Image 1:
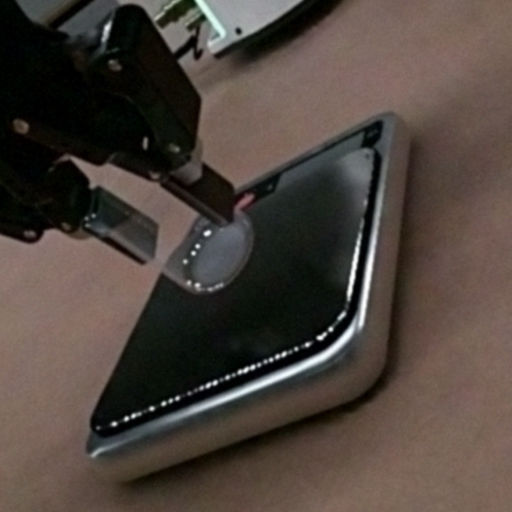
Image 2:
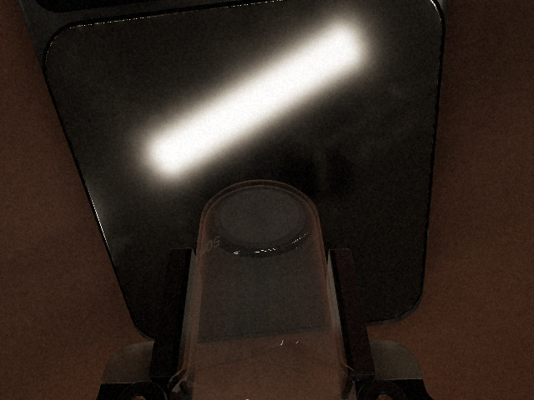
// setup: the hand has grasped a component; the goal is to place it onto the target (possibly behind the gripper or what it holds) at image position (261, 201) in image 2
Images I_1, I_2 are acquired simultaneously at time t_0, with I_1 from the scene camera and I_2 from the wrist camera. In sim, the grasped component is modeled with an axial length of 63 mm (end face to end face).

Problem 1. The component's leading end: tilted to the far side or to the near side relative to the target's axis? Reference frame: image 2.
Near side

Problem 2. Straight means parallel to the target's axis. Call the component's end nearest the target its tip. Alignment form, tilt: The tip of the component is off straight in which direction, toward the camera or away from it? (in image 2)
The tip is off straight by 18.5° toward the camera.
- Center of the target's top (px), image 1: [240, 276]
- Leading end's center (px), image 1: [221, 255]
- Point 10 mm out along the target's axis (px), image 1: [227, 261]
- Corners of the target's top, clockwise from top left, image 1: [173, 242], [380, 135], [346, 332], [76, 441]
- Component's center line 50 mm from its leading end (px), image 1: [145, 198]
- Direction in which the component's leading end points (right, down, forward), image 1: [0.66, 0.57, 0.49]
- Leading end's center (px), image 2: [259, 217]
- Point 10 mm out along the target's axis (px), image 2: [261, 213]
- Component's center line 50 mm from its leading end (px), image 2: [263, 347]
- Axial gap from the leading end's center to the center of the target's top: 14.0 mm
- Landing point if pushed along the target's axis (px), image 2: [259, 200]
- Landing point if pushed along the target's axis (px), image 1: [238, 276]
